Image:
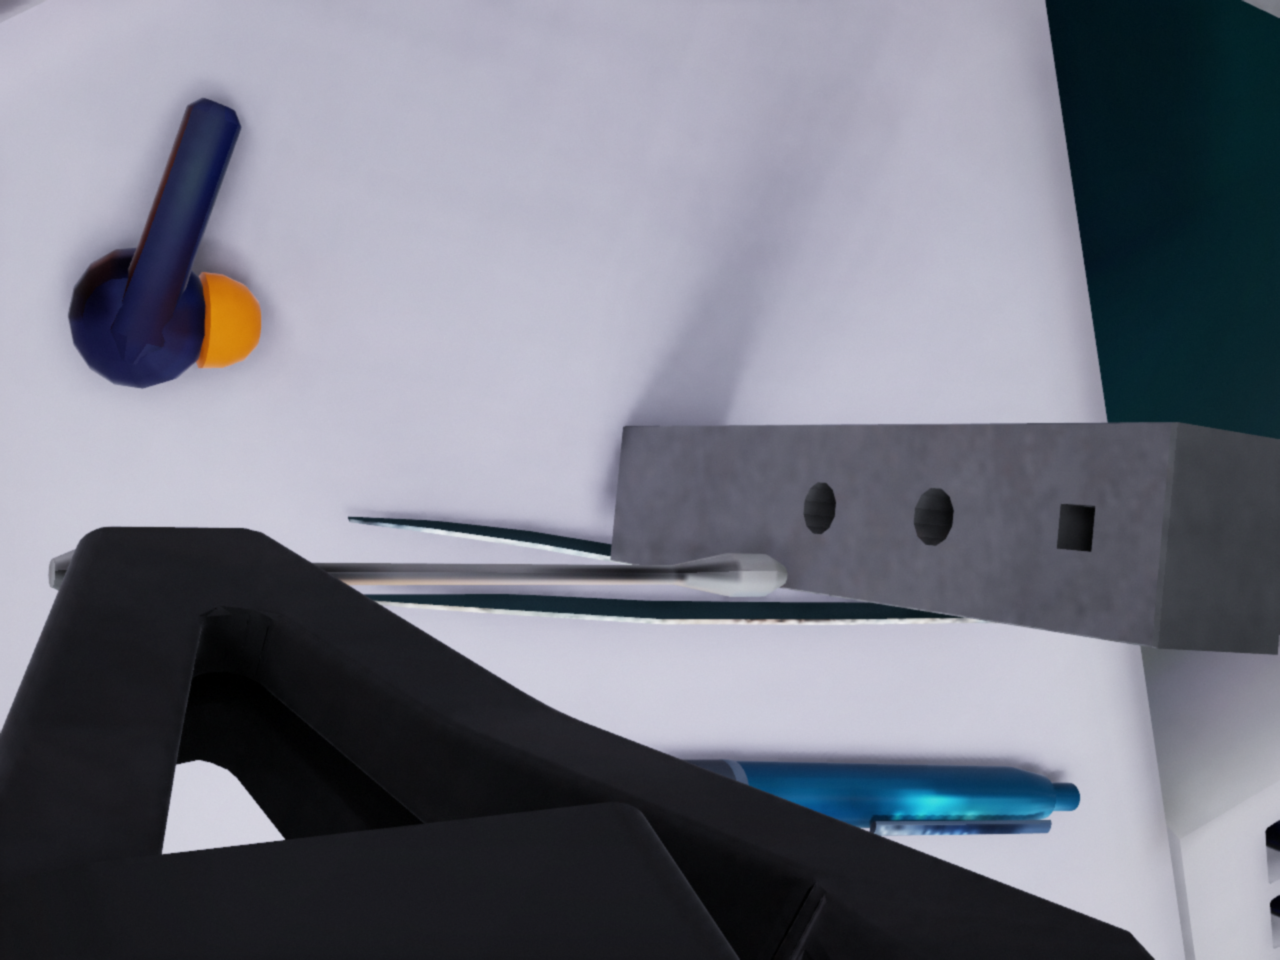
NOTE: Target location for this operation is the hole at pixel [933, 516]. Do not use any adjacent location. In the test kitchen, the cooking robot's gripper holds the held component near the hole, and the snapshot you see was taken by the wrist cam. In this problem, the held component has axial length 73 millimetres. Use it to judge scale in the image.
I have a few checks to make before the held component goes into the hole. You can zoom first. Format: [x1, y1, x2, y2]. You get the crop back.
[530, 250, 1190, 910]
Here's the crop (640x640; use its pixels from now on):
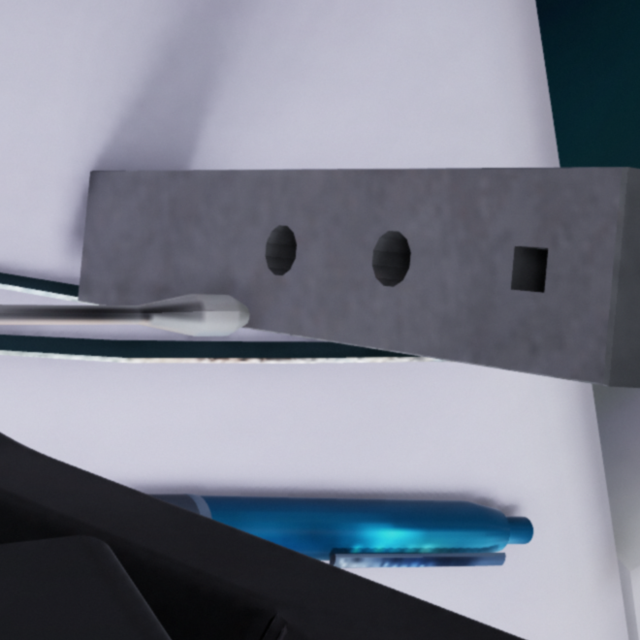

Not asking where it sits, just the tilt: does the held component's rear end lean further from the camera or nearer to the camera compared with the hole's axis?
Nearer

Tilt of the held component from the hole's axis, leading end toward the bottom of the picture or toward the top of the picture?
Up

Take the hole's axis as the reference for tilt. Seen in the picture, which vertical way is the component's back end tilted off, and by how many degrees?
Down, 3°

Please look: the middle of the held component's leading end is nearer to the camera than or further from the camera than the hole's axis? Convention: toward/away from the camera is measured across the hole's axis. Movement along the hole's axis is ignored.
Further

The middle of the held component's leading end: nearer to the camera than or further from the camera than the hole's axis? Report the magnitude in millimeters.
Further, 5.8 mm

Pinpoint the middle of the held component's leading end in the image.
(243, 315)

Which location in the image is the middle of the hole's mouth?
(391, 258)

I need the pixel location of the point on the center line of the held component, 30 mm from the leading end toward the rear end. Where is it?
(4, 314)

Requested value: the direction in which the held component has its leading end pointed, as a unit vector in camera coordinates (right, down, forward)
[0.82, 0.04, 0.57]

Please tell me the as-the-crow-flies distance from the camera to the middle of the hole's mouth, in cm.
15.9 cm

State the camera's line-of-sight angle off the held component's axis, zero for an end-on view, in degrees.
50°

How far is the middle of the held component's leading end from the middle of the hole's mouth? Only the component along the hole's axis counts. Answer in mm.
15.1 mm

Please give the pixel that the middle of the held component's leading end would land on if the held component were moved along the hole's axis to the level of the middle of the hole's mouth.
(350, 323)

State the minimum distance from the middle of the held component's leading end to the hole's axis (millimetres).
9.6 mm
